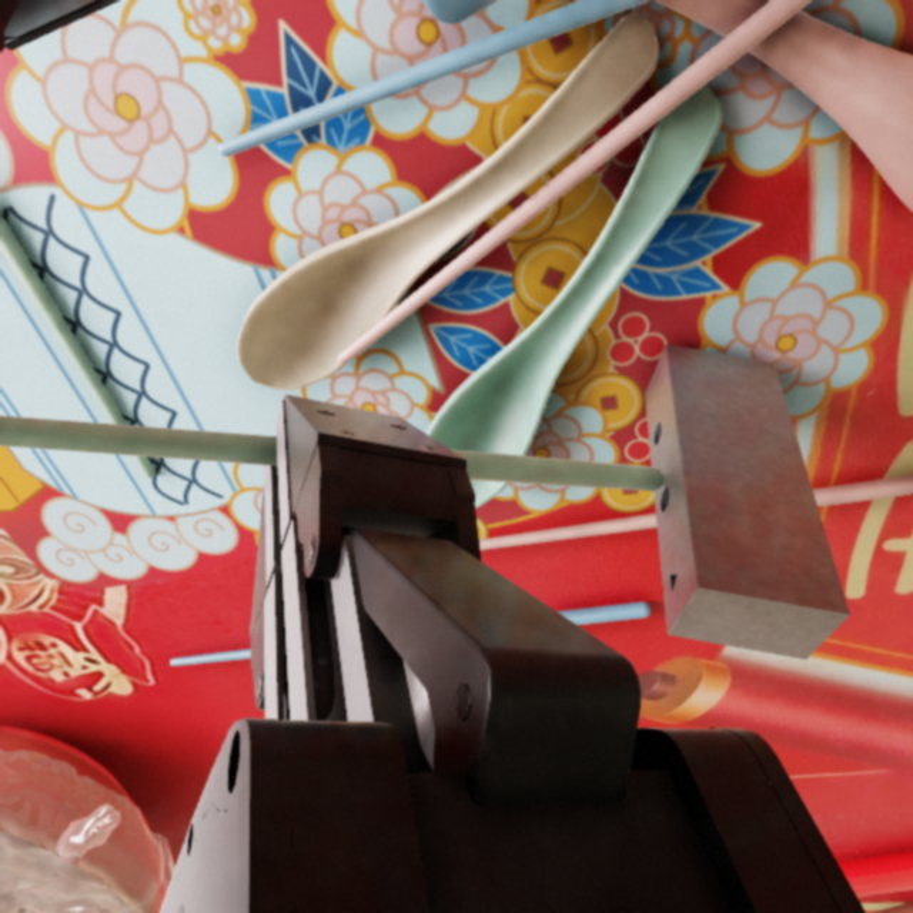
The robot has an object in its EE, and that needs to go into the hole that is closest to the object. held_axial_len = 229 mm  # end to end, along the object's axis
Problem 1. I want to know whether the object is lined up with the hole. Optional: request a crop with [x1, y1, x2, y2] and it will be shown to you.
[570, 400, 720, 550]
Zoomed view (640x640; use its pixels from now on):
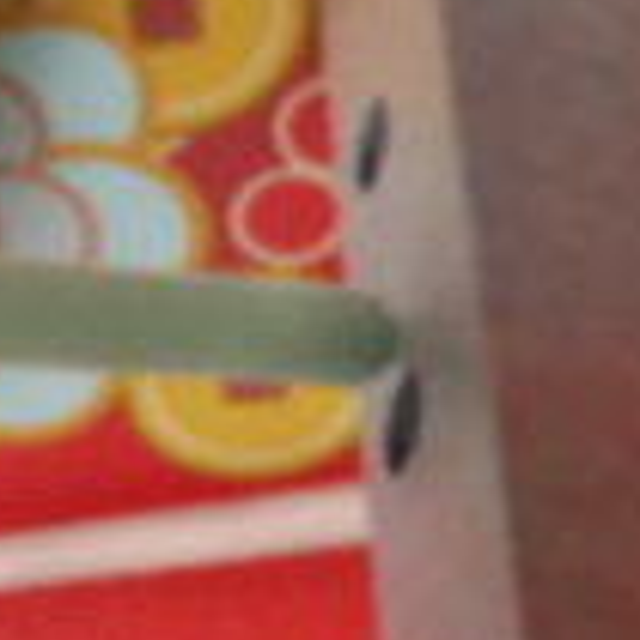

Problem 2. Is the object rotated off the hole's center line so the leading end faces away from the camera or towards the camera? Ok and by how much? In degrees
away, 30 degrees

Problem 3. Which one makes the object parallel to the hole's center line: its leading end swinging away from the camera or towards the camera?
towards
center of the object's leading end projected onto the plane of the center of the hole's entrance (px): (419, 346)
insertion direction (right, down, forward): [0.98, 0.18, 0.00]

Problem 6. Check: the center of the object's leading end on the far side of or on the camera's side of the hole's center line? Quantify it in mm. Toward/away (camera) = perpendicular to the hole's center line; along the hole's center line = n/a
camera's side, 0.5 mm
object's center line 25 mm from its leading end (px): (86, 317)
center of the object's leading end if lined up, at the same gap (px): (363, 418)
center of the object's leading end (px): (380, 339)
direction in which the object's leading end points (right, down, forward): [0.86, 0.07, 0.50]
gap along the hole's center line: 2.6 mm
